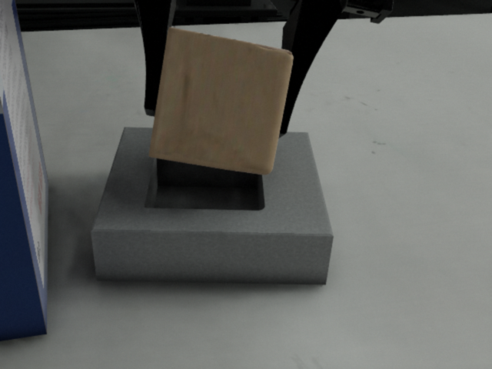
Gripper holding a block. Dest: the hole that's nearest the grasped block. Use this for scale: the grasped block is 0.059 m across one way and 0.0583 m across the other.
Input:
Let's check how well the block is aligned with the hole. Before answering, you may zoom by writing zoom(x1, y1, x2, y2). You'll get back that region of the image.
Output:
zoom(40, 20, 330, 310)
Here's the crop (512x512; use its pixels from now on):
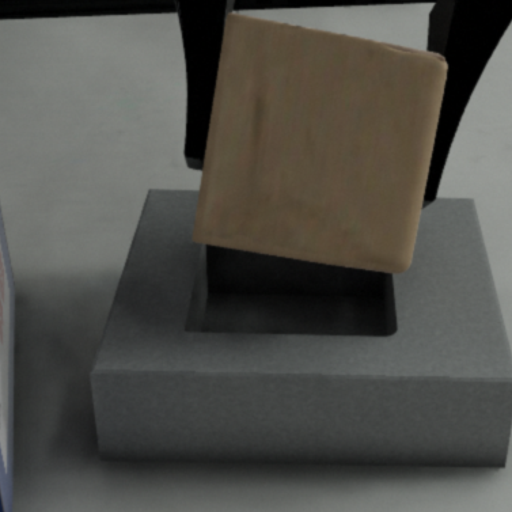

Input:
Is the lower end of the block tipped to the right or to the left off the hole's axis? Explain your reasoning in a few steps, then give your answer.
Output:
Lower end at (299, 245)
50 mm back along its center line: (328, 73)
If it were straight, that would be at (301, 83)
The difference has a component of 27.9 px to the right
At about 3.63 px/mm, that's 27.9 / 3.63 = 7.7 mm
Its top leans asin(7.7 / 50) = 9° that way, so its lower end points to the left
Answer: Left

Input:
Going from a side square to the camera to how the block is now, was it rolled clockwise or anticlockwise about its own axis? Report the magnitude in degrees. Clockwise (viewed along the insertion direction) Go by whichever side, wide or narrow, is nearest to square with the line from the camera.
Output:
3° anticlockwise

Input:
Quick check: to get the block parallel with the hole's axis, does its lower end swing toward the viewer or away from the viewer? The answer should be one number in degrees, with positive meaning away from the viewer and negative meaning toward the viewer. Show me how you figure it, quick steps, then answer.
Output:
If it were straight, the block would be seen about 60° from end-on
It's seen about 82° from end-on
Its top leans 82 - 60 = 22° away from the viewer, so its lower end points toward the viewer
Answer: +22

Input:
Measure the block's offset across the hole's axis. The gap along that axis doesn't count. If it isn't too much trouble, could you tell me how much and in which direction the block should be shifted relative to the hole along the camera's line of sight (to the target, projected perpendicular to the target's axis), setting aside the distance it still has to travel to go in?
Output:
3.8 mm away from the camera

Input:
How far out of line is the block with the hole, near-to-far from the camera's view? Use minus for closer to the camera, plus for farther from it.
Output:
-3.8 mm

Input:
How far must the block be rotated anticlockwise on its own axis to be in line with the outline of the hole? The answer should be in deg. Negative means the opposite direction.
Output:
-1

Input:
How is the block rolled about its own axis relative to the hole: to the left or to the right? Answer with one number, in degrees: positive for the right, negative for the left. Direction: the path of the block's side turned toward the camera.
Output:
+1

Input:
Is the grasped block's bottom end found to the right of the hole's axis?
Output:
Yes

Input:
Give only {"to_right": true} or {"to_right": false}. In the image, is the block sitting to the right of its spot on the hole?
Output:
{"to_right": true}

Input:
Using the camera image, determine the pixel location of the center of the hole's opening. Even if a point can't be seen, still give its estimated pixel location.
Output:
(294, 278)

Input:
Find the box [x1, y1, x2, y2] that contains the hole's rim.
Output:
[183, 227, 398, 336]

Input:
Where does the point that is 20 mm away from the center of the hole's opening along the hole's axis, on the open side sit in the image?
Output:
(295, 220)

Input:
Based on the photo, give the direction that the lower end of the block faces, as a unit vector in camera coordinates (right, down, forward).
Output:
[-0.18, 0.97, 0.16]

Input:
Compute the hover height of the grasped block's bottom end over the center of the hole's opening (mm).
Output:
13.8

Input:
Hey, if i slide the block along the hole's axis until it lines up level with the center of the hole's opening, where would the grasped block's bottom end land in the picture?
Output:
(298, 285)
